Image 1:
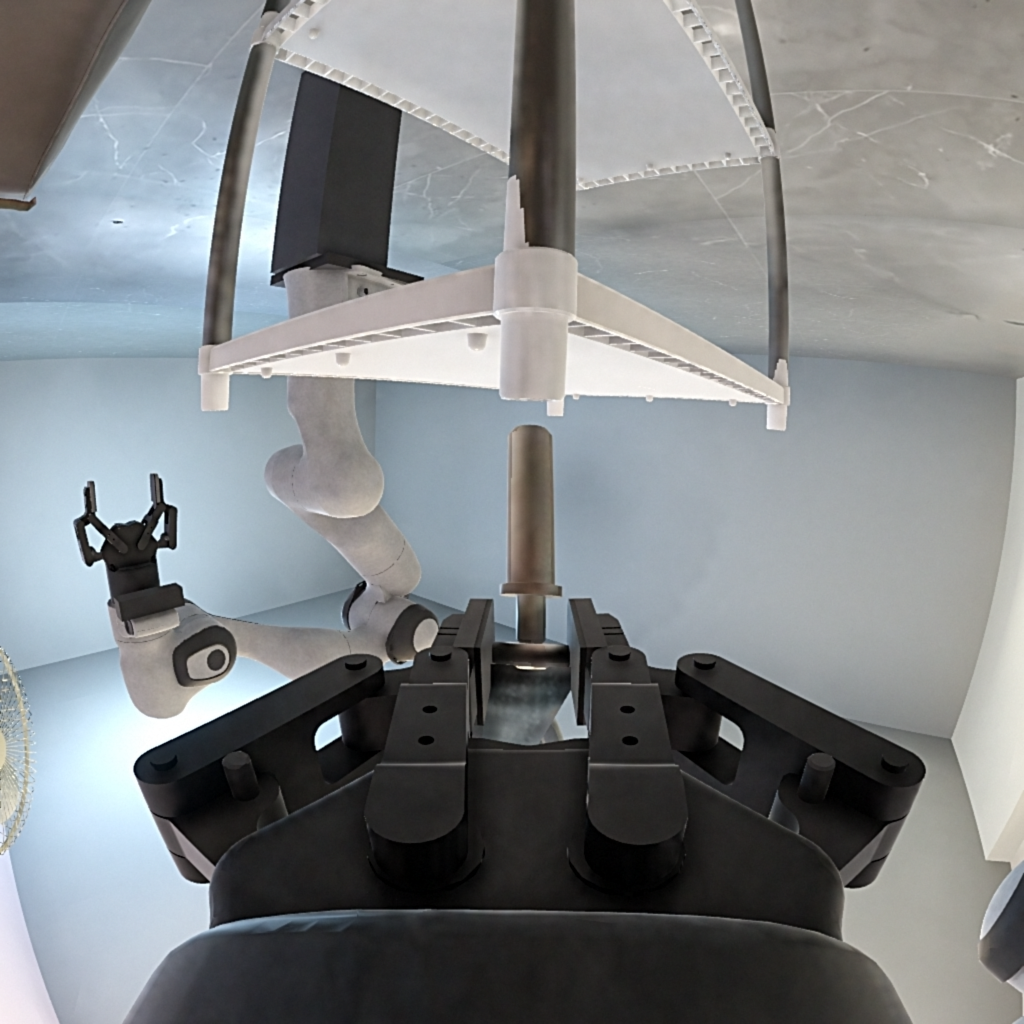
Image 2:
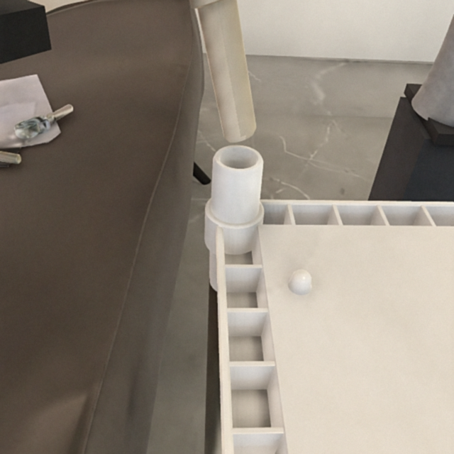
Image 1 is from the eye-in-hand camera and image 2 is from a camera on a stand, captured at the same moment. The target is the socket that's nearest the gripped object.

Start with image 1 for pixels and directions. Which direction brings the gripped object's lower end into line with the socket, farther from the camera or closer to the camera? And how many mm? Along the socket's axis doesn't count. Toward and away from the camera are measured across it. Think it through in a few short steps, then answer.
Image 1: leading end at (530, 429), socket at (531, 399)
Image 2: leading end at (240, 137), socket at (238, 157)
Let g be the gap along the axis, d the offset away from image 1's camera, and s the offset to the right in image 1
s ≈ -0.2 mm
In image 1 it looks 9.2 mm out along the axis: 1.0 g + 0.04 d = 9.2
In image 2 it looks 0.3 mm across the axis (right is positive): 0.86 d + 0.51 s = 0.3
Solving: g = 9.2 mm, d = 0.5 mm
Answer: closer, 0.5 mm
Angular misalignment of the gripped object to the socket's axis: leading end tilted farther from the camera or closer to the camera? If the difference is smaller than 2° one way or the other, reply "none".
farther
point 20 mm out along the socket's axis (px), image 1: (529, 463)
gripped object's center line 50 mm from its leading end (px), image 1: (525, 592)
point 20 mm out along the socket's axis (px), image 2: (241, 111)
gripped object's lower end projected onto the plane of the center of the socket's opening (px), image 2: (239, 158)
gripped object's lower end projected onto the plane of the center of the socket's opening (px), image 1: (531, 399)
